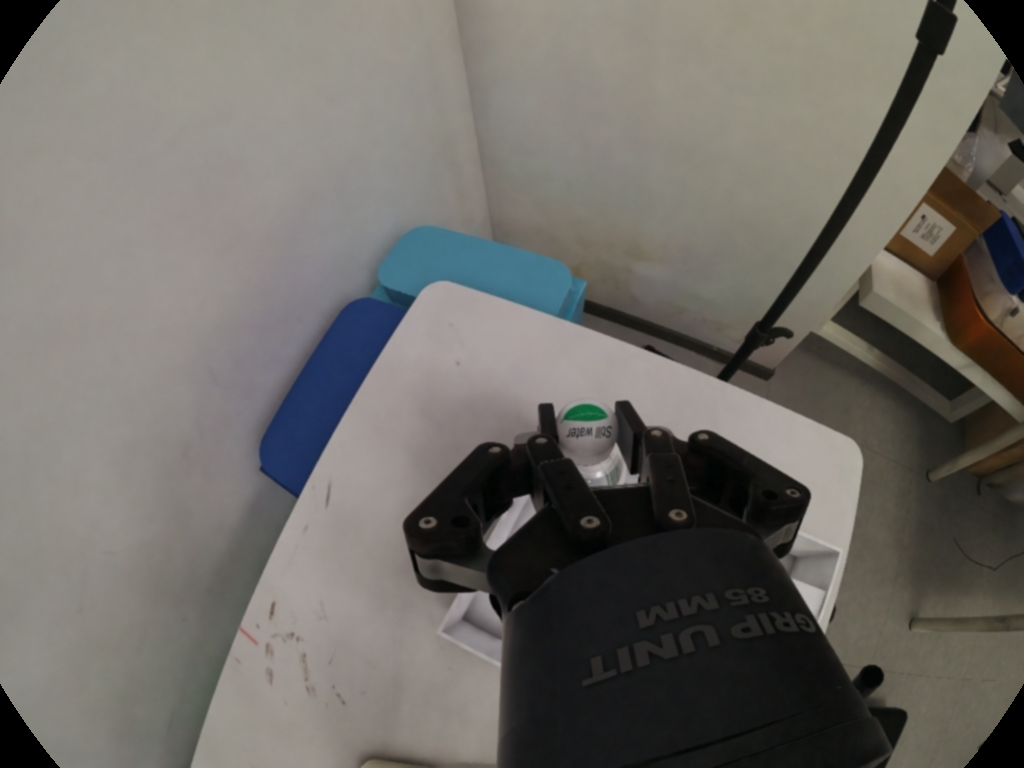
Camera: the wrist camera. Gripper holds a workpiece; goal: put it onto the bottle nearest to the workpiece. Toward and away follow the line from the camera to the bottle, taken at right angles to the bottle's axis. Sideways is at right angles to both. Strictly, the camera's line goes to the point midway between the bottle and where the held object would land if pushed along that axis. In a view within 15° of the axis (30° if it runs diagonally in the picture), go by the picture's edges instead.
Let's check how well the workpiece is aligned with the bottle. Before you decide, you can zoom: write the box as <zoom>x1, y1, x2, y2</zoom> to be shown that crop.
<zoom>490, 360, 630, 500</zoom>
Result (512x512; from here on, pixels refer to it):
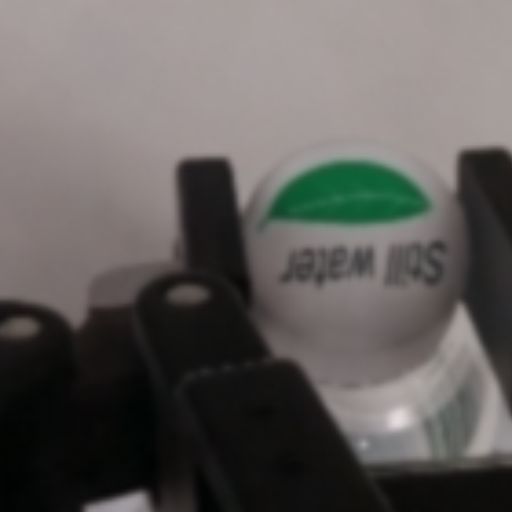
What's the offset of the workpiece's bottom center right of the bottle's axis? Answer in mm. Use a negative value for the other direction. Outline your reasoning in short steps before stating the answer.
Bottom at (344, 282), bottle at (384, 302)
Gap along the axis ≈ 4.2 mm
Pushed straight on, it lands at (341, 290)
Its miss has a component of 44.4 px left
Scale that way ≈ 6.86 px/mm
Offset = 44.4 / 6.86 = 6.5 mm
=> -6.5
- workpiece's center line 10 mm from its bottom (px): (352, 256)
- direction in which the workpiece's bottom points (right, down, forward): [0.06, 0.48, 0.88]
